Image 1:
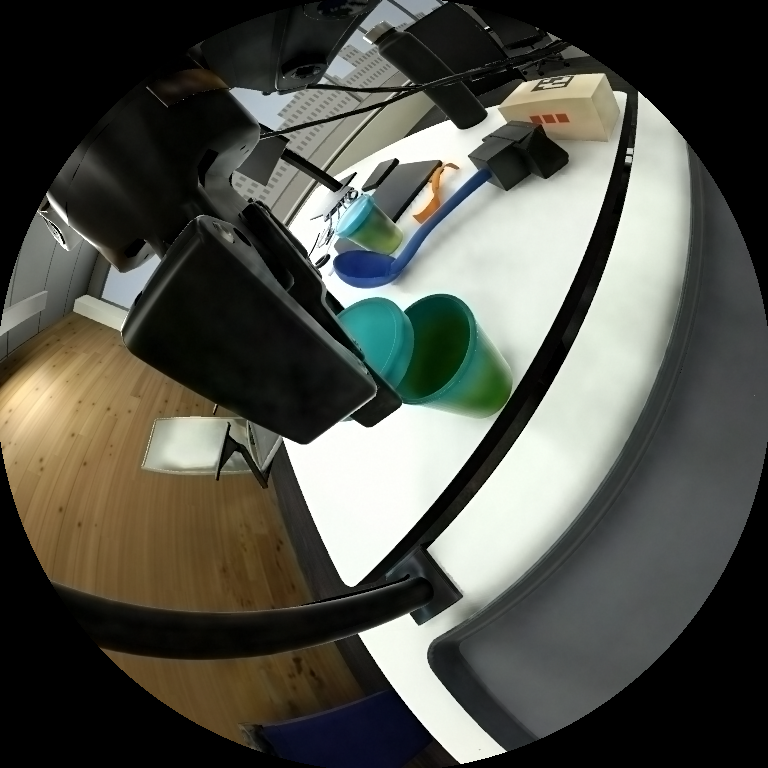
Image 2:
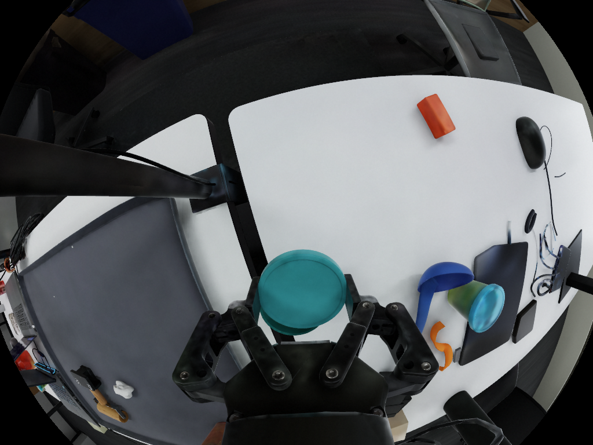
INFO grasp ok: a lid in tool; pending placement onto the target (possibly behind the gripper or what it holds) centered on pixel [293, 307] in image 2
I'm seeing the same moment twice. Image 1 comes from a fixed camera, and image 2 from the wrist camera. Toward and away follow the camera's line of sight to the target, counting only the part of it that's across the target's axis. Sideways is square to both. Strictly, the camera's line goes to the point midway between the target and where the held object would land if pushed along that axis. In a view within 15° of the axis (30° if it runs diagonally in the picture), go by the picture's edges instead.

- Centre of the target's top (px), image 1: (420, 345)
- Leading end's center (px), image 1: (357, 359)
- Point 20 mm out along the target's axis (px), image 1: (396, 329)
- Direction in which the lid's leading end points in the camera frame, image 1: [0.58, 0.40, 0.71]
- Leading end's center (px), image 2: (302, 289)
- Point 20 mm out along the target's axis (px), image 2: (293, 318)
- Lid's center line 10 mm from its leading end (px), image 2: (302, 295)
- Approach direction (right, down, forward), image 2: [0.00, -0.08, 1.00]
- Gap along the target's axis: 20.5 mm
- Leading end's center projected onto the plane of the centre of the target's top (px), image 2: (301, 280)
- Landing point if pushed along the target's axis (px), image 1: (384, 371)
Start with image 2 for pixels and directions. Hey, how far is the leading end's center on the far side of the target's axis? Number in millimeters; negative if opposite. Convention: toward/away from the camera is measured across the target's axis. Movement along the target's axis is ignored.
-28.0
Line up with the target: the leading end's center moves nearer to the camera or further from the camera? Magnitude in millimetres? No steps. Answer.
Further, 28.0 mm
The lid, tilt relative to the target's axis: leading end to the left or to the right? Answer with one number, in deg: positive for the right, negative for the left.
1
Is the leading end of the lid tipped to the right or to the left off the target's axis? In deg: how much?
Right, 1 deg
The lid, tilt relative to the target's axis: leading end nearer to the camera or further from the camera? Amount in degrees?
Nearer, 10 deg
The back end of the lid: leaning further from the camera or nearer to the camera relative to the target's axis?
Further
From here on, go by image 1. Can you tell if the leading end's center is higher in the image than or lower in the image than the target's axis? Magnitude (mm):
Lower, 23.3 mm
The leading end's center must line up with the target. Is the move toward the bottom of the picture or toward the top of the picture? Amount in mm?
Up, 23.3 mm
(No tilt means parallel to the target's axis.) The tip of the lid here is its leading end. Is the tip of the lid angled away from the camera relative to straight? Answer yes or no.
yes
